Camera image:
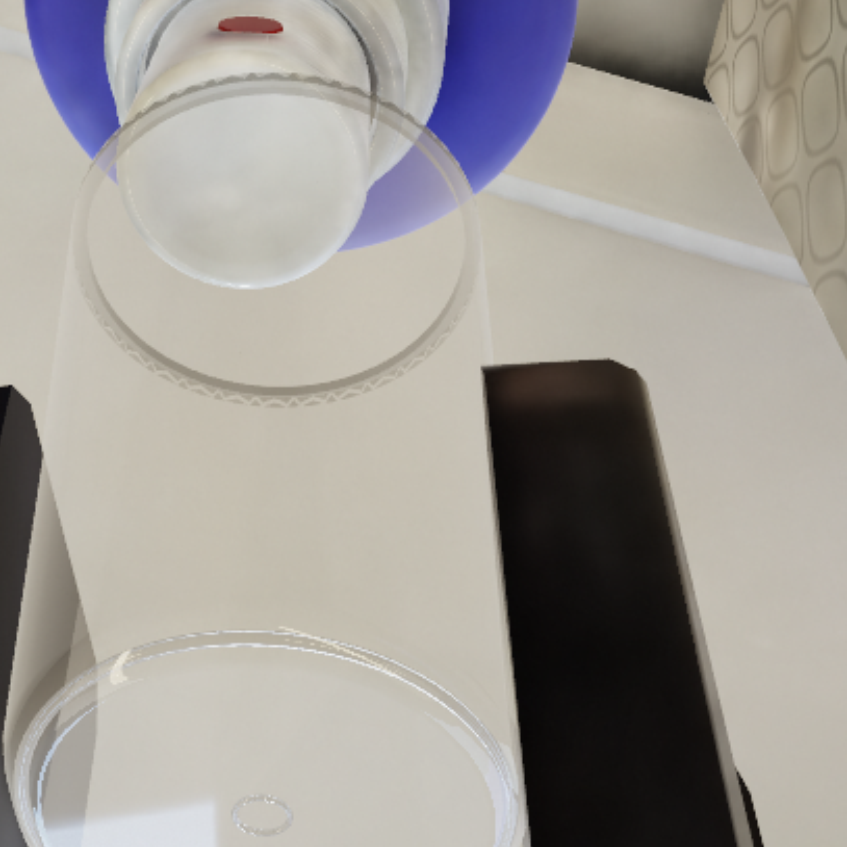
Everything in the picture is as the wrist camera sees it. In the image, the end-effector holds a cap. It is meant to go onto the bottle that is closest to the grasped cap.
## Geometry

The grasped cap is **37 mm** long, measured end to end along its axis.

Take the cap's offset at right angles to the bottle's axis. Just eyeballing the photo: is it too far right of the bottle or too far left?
It's too far right.
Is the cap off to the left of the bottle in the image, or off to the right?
It's off to the right.
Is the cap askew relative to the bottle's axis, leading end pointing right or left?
Left
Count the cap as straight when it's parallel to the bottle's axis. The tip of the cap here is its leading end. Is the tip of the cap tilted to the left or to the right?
The tip is tilted to the left.
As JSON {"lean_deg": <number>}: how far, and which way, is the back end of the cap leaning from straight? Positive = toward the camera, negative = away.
{"lean_deg": -15.9}
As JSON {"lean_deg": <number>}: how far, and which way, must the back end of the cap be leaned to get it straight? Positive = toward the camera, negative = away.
{"lean_deg": 15.9}
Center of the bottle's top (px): (239, 175)
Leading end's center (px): (274, 244)
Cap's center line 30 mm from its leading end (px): (264, 674)
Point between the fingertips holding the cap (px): (270, 507)
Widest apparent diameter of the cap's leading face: 408 px
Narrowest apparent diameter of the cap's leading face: 324 px
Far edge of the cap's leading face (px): (224, 391)
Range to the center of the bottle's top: 11.5 cm
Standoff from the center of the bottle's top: 11.9 mm
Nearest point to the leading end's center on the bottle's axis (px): (218, 239)
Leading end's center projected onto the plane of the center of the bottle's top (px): (289, 179)
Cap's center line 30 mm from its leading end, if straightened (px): (215, 496)
